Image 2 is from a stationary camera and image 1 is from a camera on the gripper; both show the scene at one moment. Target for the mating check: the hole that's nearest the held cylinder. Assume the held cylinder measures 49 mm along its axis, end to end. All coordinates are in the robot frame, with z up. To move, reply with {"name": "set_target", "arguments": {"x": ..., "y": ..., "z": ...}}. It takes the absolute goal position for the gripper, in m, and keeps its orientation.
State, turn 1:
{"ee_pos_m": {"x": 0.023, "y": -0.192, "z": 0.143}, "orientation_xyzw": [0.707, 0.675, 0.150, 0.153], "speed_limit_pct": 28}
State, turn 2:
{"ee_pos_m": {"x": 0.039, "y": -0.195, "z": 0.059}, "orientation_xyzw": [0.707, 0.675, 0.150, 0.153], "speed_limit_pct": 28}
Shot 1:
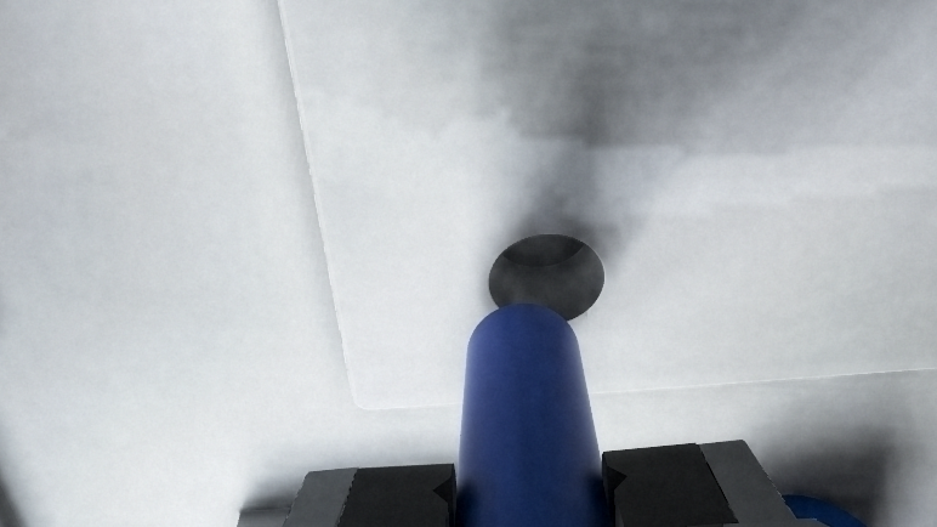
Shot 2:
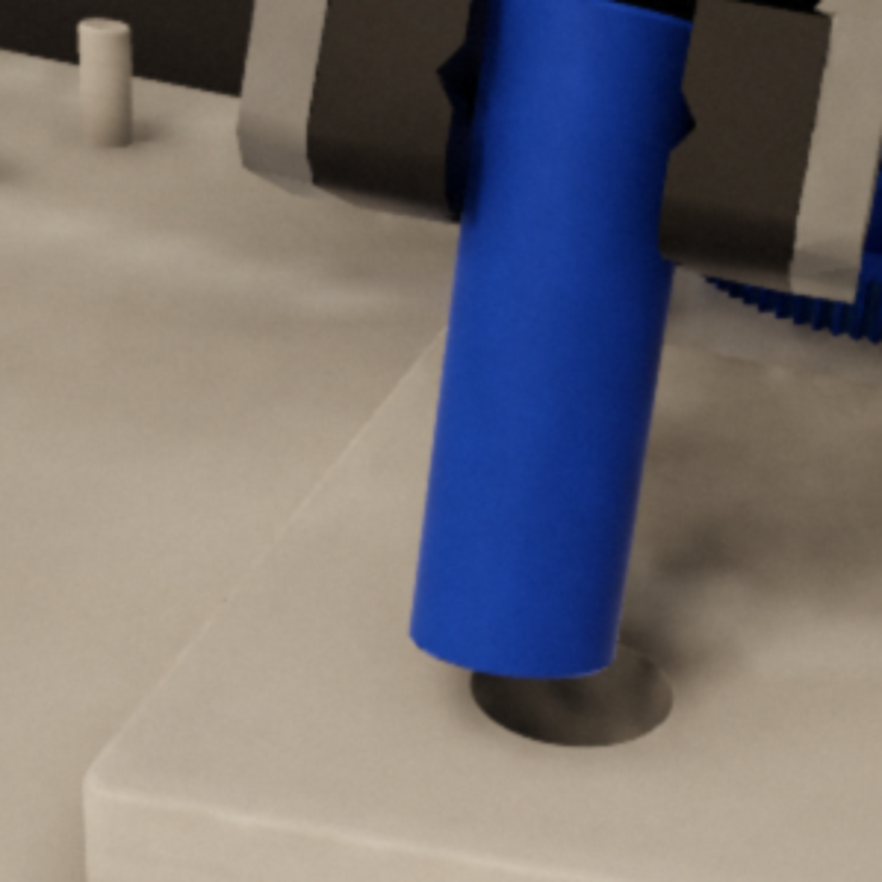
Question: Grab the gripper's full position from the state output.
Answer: {"x": 0.039, "y": -0.195, "z": 0.059}
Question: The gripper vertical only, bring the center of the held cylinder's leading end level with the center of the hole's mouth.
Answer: {"name": "set_target", "arguments": {"x": 0.039, "y": -0.195, "z": 0.052}}
